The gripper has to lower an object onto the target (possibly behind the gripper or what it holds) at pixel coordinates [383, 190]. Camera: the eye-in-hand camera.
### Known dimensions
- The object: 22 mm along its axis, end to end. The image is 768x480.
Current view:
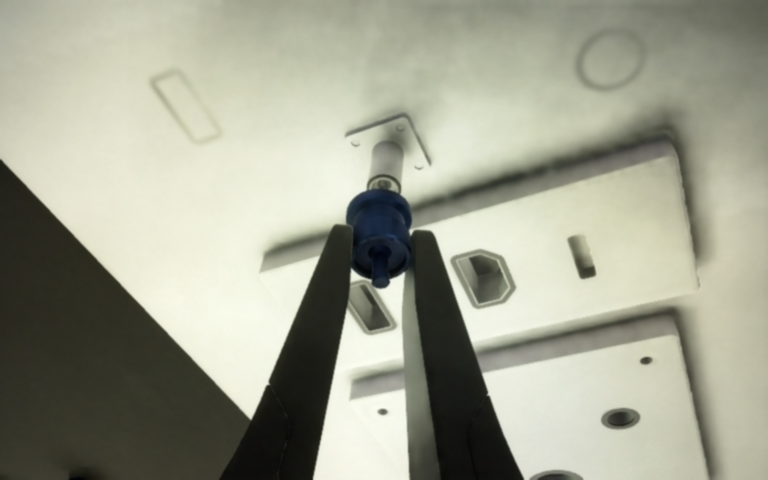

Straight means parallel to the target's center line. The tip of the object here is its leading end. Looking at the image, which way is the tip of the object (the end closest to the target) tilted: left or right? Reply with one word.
left

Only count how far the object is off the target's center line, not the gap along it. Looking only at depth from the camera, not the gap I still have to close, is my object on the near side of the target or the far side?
It's on the near side.
